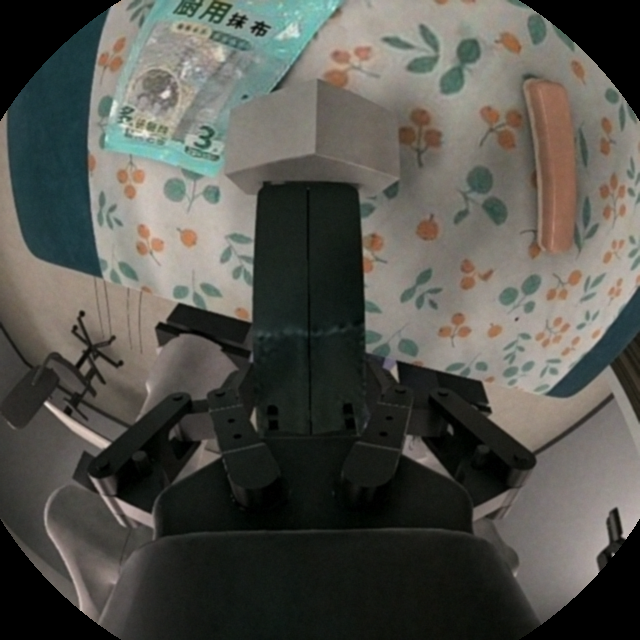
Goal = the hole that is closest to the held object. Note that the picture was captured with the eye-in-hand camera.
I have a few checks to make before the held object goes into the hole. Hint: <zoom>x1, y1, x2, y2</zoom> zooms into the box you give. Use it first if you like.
<zoom>130, 110, 520, 500</zoom>
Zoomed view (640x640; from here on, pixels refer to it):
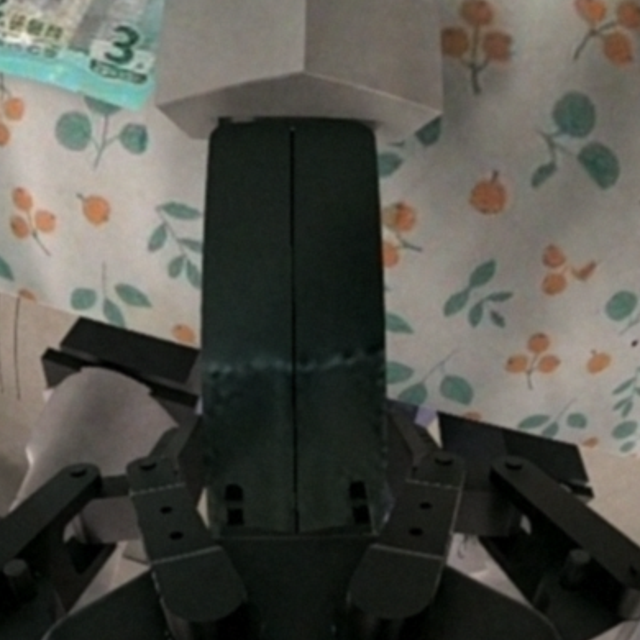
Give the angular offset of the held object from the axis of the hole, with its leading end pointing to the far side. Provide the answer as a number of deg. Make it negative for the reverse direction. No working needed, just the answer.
+18
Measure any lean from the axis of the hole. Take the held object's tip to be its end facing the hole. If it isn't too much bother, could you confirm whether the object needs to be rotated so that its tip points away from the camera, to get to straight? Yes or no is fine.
No
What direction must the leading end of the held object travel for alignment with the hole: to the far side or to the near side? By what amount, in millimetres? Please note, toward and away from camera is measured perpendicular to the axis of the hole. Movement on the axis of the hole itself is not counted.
Can't tell exactly from this view: probably between 8 mm to the near side and 4 mm to the far side. A closer look or another angle would help.
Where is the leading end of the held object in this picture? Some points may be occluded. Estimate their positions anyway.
(292, 131)
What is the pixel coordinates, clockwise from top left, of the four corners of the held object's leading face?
(217, 123), (367, 123), (361, 142), (223, 142)
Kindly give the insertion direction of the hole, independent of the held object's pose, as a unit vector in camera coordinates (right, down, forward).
[0.02, -0.96, -0.26]
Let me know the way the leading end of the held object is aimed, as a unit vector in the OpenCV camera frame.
[-0.01, -1.00, 0.04]
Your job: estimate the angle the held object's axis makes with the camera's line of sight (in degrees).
59 degrees
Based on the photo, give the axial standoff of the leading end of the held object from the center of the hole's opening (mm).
4 mm
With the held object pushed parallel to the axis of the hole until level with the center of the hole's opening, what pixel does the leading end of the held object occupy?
(292, 122)
